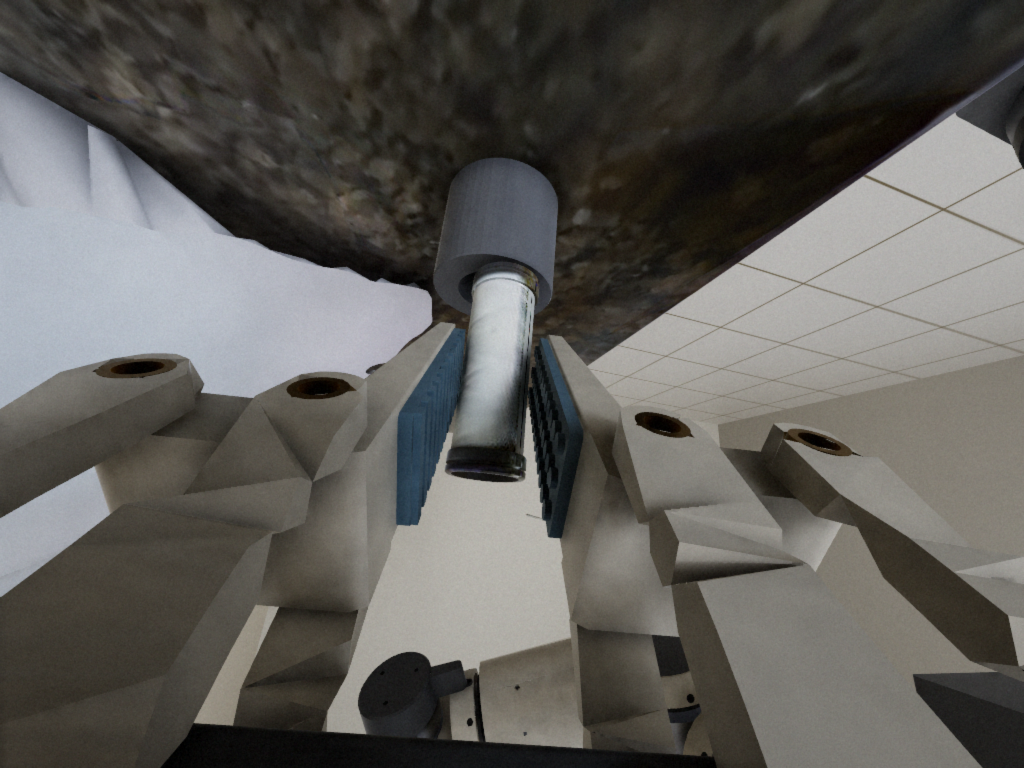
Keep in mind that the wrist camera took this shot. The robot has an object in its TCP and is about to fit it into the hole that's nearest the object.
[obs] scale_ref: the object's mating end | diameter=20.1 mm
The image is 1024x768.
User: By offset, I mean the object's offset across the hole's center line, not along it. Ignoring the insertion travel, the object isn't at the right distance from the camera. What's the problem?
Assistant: It's too close to the camera.
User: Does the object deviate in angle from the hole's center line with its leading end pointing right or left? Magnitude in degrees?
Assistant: 0 degrees
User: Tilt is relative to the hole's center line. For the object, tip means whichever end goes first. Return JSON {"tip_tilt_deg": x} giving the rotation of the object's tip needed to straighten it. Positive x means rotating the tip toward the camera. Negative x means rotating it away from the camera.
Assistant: {"tip_tilt_deg": 3}
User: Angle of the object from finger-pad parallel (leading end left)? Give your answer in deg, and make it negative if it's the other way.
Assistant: 0
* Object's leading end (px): [506, 282]
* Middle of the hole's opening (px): [492, 292]
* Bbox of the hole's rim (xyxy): [458, 271, 527, 310]
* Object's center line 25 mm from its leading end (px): [498, 355]
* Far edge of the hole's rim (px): [491, 309]
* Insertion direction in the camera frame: [0.09, -0.94, 0.32]
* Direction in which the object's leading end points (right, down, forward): [0.08, -0.93, 0.37]
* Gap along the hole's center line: 2.4 mm
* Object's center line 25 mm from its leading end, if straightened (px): [498, 357]
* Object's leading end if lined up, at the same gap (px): [491, 298]
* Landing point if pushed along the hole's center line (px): [507, 276]
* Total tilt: 3 degrees
